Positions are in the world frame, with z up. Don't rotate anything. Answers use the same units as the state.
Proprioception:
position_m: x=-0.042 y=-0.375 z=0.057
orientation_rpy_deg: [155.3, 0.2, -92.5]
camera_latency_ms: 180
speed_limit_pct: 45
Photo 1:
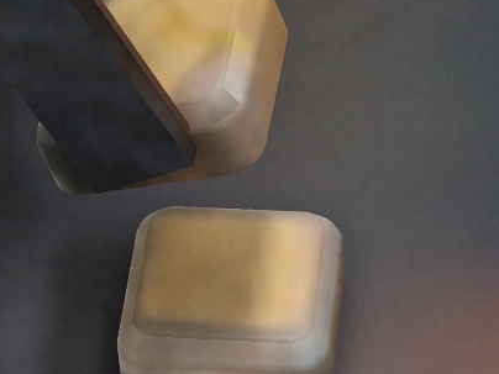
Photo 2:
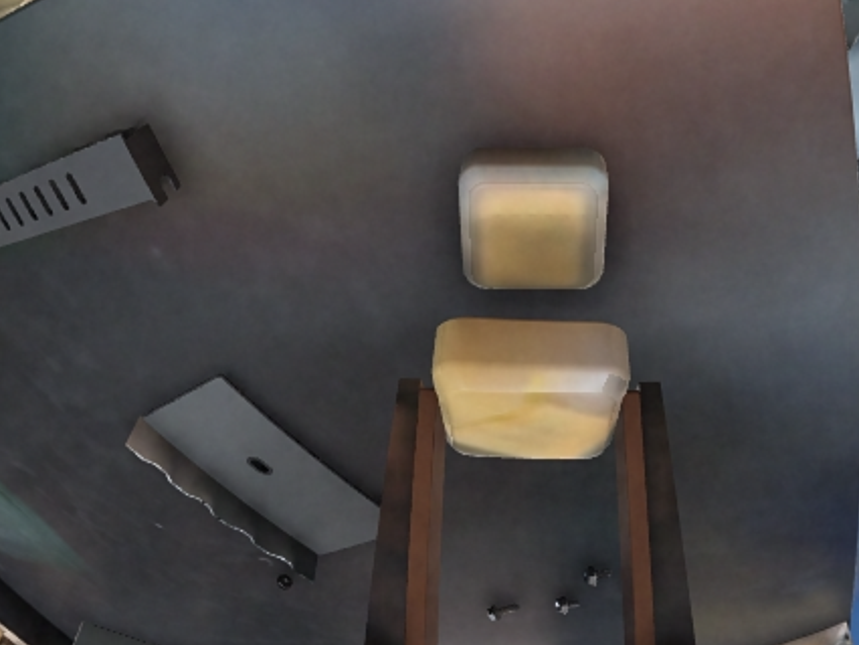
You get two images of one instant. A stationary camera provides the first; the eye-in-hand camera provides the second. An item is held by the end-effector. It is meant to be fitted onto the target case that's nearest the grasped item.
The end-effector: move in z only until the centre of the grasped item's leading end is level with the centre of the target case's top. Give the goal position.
x=-0.042 y=-0.375 z=0.022
